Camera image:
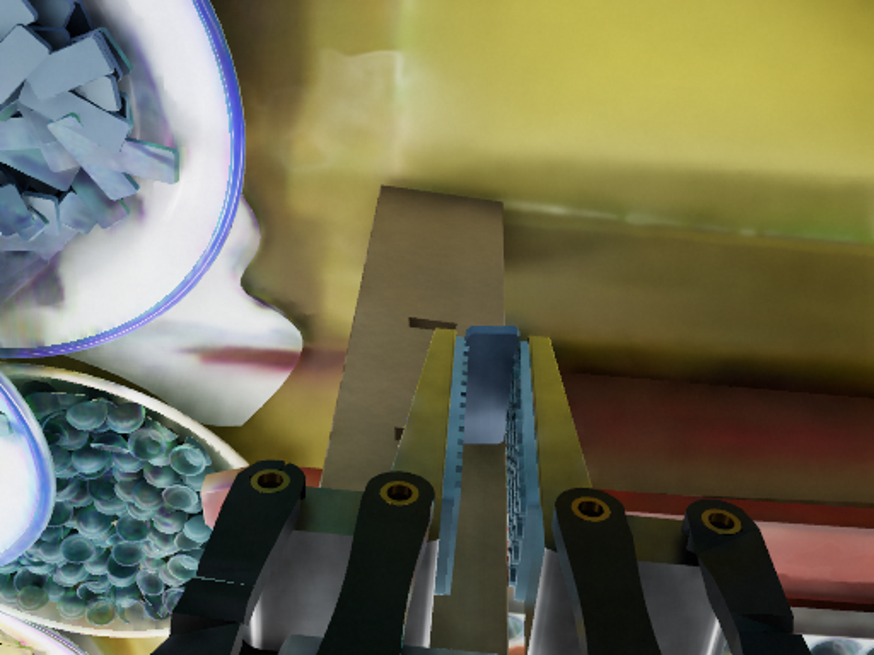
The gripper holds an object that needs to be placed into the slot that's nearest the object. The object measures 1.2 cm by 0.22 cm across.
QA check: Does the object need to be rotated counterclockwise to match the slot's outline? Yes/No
No
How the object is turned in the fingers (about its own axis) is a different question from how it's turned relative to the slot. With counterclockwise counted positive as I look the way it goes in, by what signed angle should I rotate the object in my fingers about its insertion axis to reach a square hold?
-8°
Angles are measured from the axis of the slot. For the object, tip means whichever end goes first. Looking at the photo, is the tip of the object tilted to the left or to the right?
To the right.
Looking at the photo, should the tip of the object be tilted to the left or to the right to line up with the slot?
To the left.
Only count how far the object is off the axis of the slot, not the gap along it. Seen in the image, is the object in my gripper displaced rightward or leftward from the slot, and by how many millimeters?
Rightward, 14.1 mm
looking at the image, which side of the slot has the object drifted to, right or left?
right
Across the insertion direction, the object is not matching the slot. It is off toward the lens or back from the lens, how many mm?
Toward the lens, 5.4 mm.
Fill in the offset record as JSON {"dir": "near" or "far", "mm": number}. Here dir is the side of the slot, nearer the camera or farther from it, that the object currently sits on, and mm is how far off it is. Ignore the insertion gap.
{"dir": "near", "mm": 5.4}
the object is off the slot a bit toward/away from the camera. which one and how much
toward, 5.4 mm
